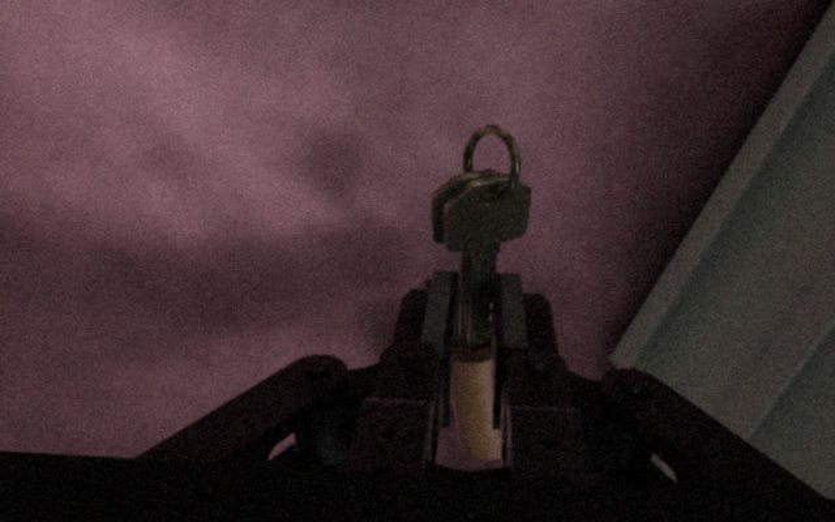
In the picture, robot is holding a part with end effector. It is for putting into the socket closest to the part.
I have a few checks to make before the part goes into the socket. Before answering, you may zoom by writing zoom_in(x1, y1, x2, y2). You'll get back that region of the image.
zoom_in(370, 230, 550, 410)
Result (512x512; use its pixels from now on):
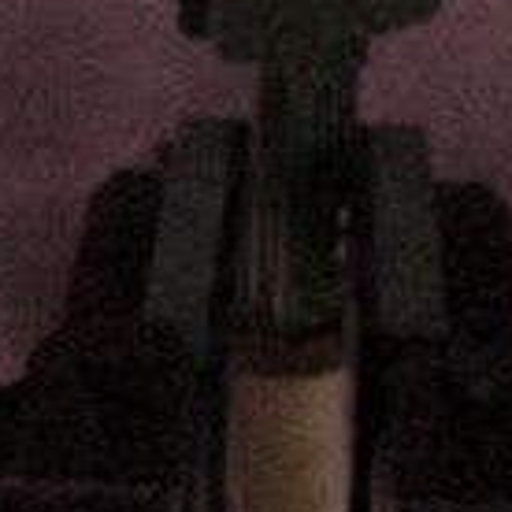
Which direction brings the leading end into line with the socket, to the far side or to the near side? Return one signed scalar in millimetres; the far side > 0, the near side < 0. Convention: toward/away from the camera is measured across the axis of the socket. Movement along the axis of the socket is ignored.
+3.4
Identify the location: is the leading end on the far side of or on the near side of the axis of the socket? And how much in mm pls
Near side, 3.4 mm
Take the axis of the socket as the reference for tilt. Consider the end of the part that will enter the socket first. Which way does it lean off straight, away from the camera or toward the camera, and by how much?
Away from the camera, 20°
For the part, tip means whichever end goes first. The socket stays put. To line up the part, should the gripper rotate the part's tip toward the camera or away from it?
Rotate the tip 20° toward the camera.
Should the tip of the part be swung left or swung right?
It should be swung right.
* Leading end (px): [292, 306]
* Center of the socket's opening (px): [302, 319]
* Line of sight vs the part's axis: 36°
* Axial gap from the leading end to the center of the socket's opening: 4.2 mm
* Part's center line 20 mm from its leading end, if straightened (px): [268, 130]
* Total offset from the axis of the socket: 3.5 mm
